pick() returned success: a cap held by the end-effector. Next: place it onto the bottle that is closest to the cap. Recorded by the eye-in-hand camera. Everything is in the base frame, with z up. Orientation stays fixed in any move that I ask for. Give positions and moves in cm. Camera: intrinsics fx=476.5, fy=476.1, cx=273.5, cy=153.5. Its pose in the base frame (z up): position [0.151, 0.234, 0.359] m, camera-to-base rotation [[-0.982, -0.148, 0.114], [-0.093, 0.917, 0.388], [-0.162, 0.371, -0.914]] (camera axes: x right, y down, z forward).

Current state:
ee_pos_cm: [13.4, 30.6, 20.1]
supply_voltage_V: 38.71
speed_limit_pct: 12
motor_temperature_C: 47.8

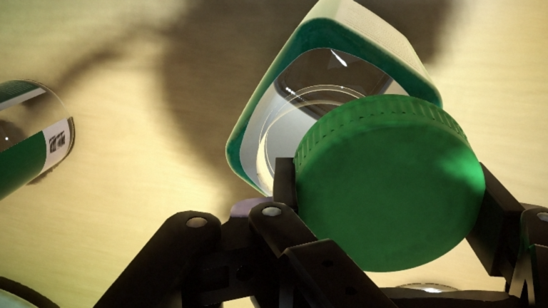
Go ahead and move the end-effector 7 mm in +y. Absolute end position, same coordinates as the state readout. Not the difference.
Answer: [13.4, 31.3, 20.1]

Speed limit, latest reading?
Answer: 12%

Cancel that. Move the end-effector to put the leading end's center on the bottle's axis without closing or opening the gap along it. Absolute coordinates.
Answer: [15.3, 31.5, 20.1]
